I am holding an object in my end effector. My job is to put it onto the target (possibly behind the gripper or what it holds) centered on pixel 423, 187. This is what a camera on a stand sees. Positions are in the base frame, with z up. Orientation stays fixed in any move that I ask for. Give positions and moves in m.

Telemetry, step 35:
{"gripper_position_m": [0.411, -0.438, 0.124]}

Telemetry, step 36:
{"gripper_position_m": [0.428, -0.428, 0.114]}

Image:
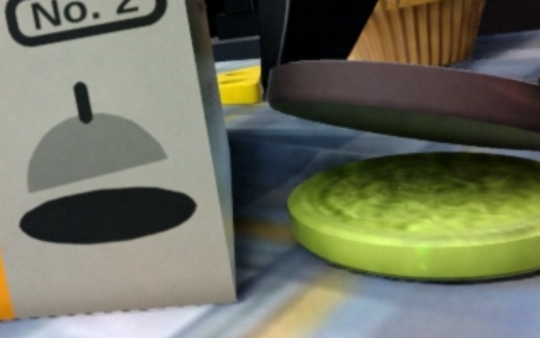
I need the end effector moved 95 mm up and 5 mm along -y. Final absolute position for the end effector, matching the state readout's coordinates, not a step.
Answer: [0.428, -0.433, 0.209]

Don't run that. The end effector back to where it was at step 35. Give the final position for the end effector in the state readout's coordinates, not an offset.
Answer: [0.411, -0.438, 0.124]
